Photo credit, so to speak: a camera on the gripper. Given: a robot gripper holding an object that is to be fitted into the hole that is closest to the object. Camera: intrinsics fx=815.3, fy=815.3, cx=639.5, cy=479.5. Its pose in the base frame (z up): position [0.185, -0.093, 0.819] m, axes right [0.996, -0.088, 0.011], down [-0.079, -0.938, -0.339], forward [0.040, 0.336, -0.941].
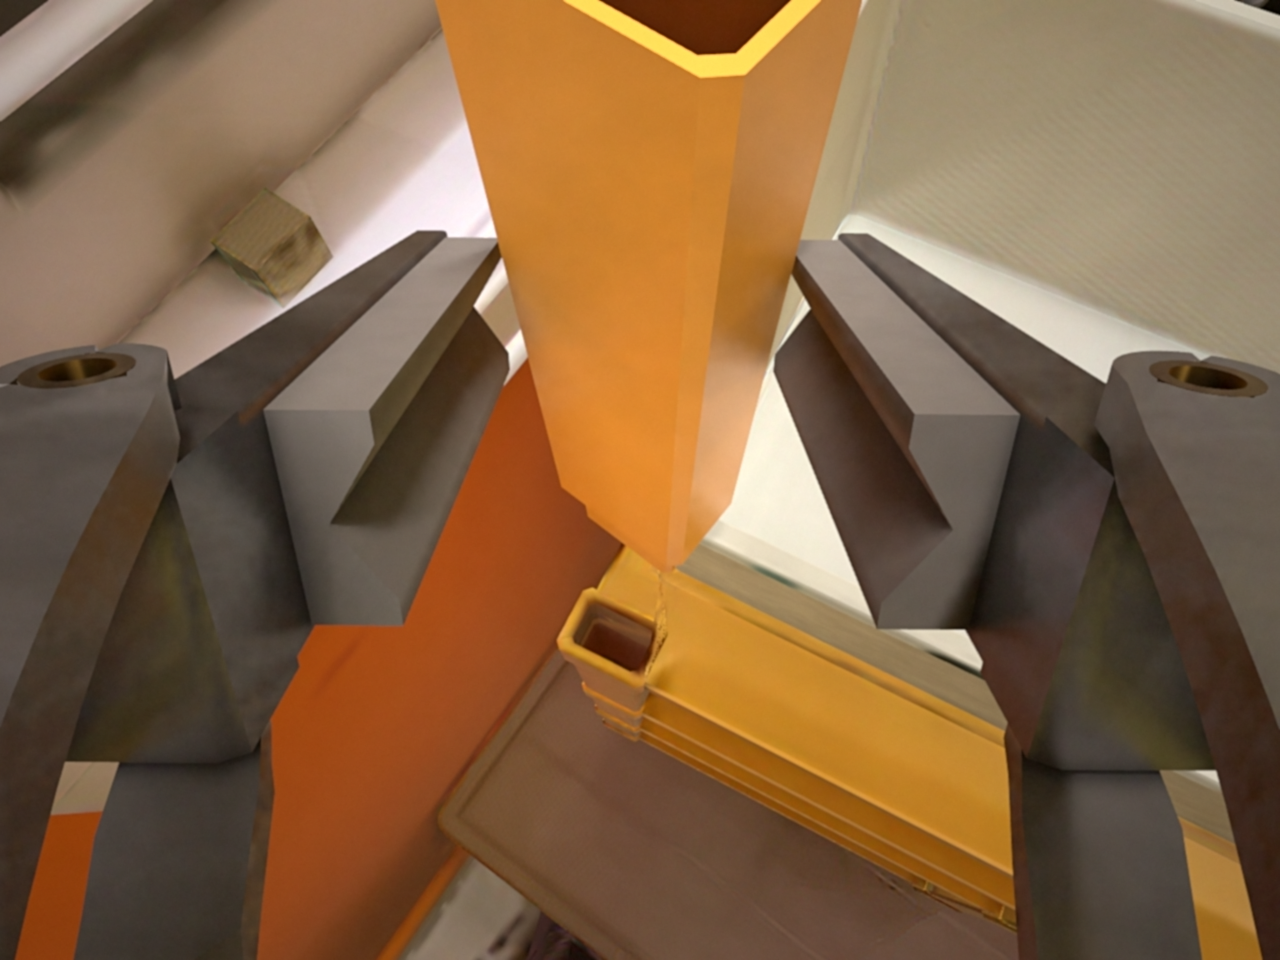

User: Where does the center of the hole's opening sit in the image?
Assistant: x=612, y=636
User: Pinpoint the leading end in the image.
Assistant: x=645, y=519
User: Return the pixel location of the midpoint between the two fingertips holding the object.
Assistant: x=642, y=304
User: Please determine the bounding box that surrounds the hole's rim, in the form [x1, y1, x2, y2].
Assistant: [569, 600, 655, 674]
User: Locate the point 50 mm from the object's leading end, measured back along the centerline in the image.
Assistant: x=644, y=425
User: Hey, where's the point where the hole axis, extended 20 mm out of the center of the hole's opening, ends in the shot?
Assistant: x=611, y=627
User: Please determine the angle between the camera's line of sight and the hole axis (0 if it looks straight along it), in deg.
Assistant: 9°
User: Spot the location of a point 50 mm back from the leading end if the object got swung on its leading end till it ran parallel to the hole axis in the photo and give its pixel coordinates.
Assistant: x=649, y=438
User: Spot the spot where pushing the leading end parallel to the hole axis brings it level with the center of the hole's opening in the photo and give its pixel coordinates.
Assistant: x=639, y=611
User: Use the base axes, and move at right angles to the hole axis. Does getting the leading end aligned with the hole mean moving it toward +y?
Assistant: No
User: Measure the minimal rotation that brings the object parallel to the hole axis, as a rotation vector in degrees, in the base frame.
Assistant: [3, 1, 0]
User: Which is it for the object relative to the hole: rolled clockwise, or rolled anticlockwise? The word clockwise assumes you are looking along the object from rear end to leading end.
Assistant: Clockwise
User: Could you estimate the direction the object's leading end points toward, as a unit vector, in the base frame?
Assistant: [0.02, -0.05, -1.00]
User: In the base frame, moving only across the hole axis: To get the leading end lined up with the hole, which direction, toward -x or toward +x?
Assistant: -x
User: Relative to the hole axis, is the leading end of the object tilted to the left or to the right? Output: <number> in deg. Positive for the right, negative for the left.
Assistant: 1
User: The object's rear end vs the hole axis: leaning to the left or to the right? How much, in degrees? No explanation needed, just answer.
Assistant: Left, 1°
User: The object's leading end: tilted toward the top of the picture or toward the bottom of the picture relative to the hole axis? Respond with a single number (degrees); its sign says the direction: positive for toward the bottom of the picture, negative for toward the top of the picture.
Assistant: 3
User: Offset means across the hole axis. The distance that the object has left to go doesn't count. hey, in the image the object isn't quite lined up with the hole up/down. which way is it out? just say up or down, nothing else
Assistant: up
